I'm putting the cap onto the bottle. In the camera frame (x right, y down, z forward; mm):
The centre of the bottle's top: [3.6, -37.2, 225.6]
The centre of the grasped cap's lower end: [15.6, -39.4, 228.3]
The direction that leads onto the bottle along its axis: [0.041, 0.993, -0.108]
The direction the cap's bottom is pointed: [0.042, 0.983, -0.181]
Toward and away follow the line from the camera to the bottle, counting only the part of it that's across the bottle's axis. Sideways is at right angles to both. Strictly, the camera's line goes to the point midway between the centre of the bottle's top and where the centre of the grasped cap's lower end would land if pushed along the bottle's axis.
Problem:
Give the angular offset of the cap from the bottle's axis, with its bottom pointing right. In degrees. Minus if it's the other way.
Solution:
0
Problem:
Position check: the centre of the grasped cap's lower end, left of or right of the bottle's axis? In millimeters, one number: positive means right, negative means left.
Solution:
11.9
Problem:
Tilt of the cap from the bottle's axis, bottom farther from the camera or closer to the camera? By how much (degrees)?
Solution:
closer, 4 degrees
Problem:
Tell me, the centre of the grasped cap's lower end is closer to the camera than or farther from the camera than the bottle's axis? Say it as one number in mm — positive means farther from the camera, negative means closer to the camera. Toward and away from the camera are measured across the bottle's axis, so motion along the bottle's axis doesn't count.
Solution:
3.1
